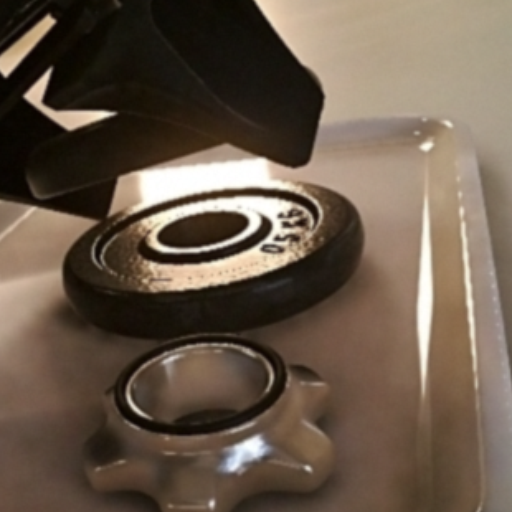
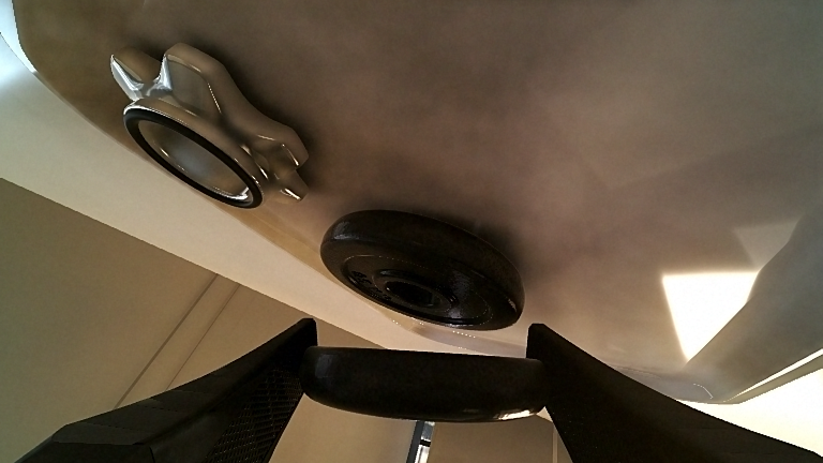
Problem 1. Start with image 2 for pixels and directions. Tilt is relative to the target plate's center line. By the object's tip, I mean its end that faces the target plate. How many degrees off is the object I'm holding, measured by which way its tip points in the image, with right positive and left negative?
-15°
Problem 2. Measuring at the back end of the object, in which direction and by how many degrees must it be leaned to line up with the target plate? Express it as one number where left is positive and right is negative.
+15°
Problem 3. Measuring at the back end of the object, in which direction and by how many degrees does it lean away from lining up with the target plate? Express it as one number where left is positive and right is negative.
-15°
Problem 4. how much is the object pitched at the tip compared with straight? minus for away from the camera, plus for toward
+5°
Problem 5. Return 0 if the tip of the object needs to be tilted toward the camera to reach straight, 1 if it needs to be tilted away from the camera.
1
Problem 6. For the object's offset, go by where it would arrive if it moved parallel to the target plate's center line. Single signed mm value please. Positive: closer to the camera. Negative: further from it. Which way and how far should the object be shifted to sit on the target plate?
2.8
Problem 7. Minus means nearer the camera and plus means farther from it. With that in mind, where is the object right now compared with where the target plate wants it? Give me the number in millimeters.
+2.8 mm
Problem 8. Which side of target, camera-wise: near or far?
Far.
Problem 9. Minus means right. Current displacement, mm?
-11.9 mm
